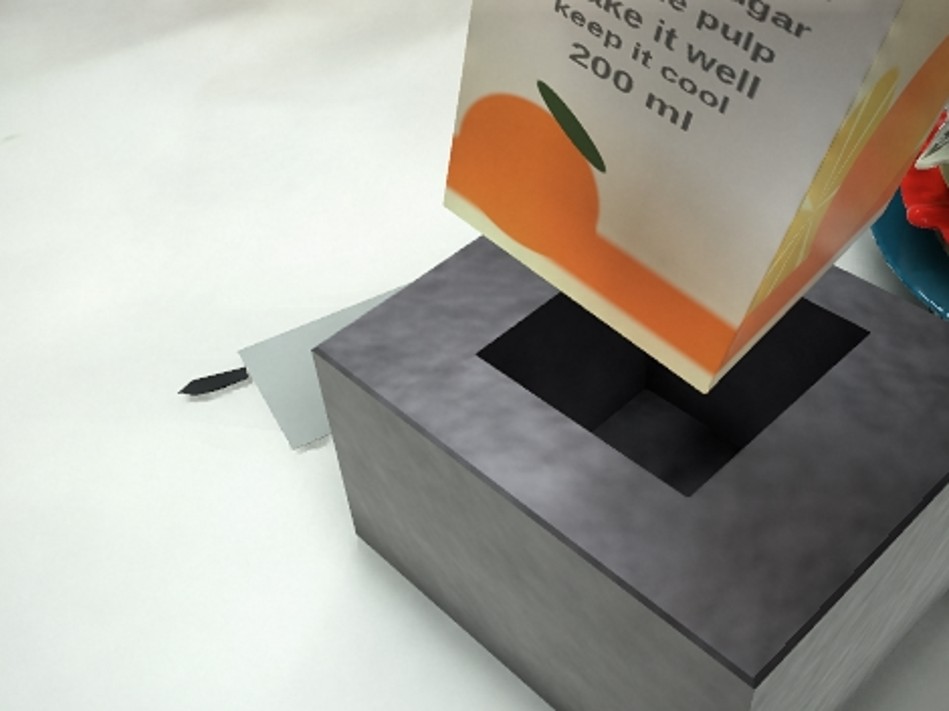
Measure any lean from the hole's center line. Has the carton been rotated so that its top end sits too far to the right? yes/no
yes
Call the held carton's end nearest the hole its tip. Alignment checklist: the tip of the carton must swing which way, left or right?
right
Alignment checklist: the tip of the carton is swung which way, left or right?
left
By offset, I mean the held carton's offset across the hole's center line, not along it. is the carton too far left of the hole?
yes
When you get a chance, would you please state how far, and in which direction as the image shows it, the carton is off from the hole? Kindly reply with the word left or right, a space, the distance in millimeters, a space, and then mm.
left 1.6 mm
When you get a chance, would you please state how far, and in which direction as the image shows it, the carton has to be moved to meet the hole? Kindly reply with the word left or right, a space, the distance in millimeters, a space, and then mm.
right 1.6 mm
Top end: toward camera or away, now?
toward
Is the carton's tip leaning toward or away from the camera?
It's leaning away from the camera.
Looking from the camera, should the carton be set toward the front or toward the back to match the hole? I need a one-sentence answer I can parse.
It should be set toward the back.
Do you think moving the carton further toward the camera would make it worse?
Yes
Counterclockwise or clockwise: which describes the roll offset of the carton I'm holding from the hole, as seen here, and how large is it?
Counterclockwise, 5.3°.
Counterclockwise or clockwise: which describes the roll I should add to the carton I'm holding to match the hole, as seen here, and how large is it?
Clockwise, 5.3°.
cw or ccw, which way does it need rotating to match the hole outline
cw
